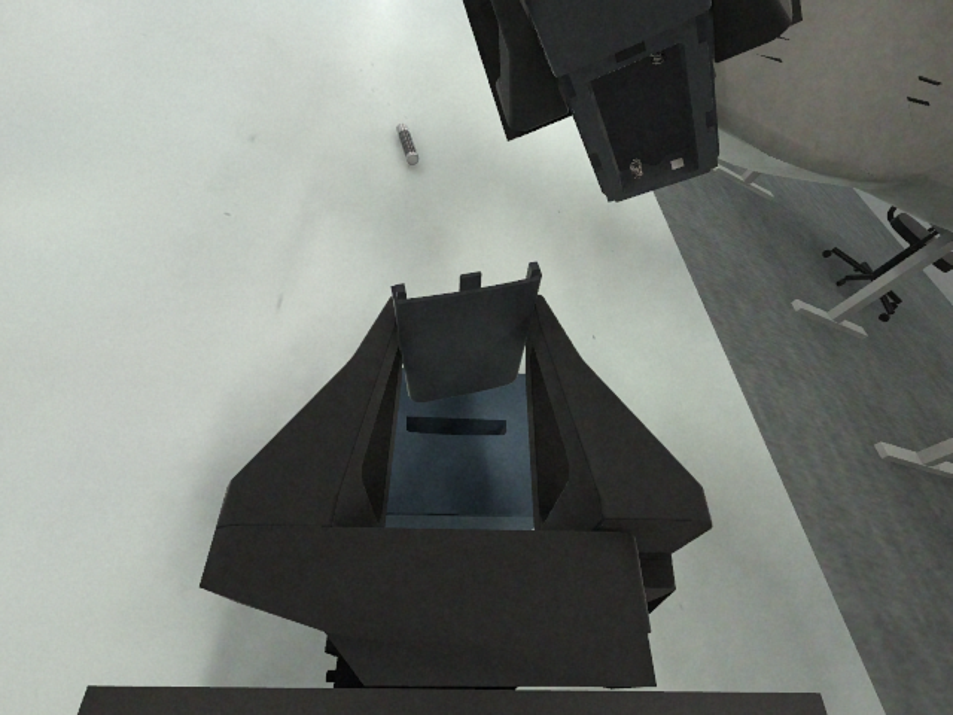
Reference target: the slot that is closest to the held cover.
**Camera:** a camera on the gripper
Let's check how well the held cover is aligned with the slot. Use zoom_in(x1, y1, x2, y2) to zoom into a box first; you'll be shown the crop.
zoom_in(330, 220, 560, 450)
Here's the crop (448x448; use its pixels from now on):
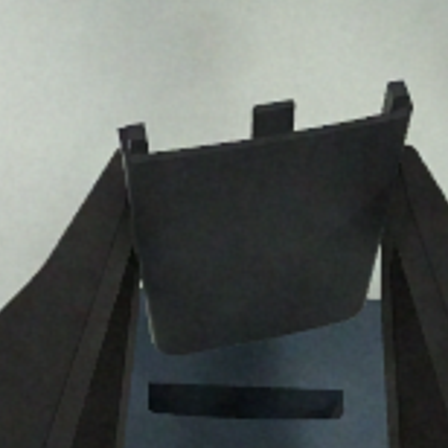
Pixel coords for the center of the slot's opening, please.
(246, 402)
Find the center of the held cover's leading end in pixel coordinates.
(259, 328)
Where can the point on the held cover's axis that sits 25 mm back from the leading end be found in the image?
(262, 255)
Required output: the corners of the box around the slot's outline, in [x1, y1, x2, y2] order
[147, 383, 343, 419]
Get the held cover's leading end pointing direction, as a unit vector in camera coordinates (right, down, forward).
[-0.05, 0.51, 0.86]
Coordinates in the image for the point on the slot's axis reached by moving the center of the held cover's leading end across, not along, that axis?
(259, 348)
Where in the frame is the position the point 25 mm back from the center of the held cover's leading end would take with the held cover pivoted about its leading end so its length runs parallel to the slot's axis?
(275, 253)
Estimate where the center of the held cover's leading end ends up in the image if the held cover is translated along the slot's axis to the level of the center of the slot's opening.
(246, 383)
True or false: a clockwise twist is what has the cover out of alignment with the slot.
False
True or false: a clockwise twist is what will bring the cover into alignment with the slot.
True
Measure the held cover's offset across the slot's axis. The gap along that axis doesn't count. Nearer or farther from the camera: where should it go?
nearer
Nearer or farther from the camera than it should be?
farther
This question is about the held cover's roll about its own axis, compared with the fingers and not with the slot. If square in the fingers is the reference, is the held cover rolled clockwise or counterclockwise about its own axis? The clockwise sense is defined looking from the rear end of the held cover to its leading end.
Counterclockwise
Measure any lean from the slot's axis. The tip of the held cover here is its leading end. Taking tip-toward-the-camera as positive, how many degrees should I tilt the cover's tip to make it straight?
2 degrees
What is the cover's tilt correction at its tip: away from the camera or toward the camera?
The tip needs 2° toward the camera.
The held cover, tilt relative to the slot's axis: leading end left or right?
Right
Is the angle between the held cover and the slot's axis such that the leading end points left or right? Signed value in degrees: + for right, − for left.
4
